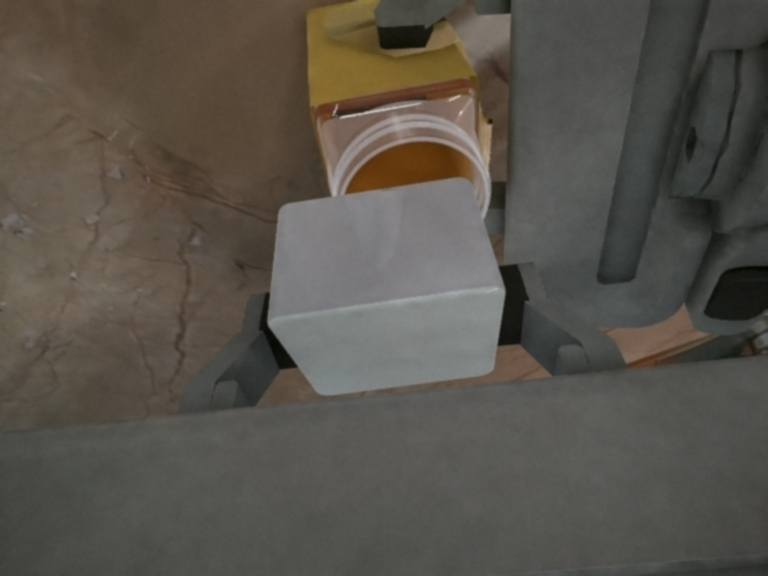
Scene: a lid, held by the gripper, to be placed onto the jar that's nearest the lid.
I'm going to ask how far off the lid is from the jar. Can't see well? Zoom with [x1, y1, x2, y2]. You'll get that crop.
[140, 40, 590, 490]
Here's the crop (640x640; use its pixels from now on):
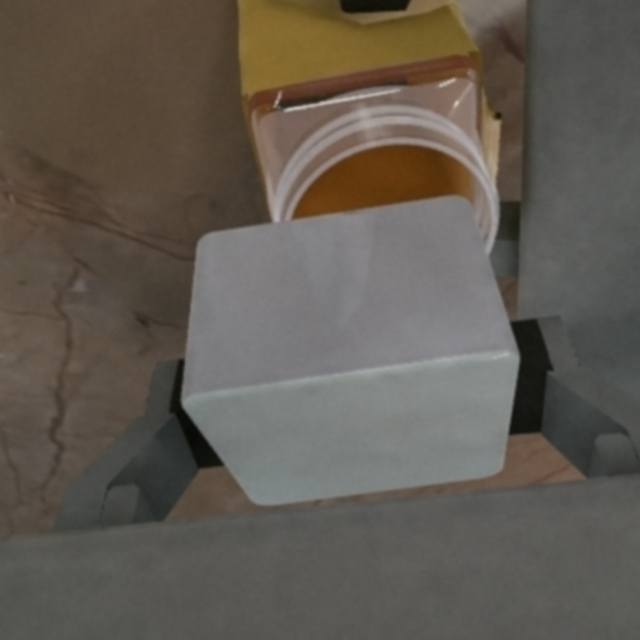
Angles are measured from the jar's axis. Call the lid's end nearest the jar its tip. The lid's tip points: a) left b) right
b
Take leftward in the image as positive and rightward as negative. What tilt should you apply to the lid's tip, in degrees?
5°
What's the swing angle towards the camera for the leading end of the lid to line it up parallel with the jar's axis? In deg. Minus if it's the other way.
-16
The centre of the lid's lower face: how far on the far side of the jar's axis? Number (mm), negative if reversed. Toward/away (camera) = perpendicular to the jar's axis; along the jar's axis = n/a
2
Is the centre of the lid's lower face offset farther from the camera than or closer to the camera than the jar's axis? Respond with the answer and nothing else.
farther
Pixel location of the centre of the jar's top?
(390, 240)
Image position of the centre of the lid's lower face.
(347, 292)
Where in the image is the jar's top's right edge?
(499, 213)
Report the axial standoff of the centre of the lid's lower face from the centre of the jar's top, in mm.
12 mm
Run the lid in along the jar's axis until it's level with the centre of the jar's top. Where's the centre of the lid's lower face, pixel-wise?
(341, 259)
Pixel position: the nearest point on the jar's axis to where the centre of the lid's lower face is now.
(400, 273)
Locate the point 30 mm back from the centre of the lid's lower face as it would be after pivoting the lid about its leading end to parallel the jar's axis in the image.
(367, 395)
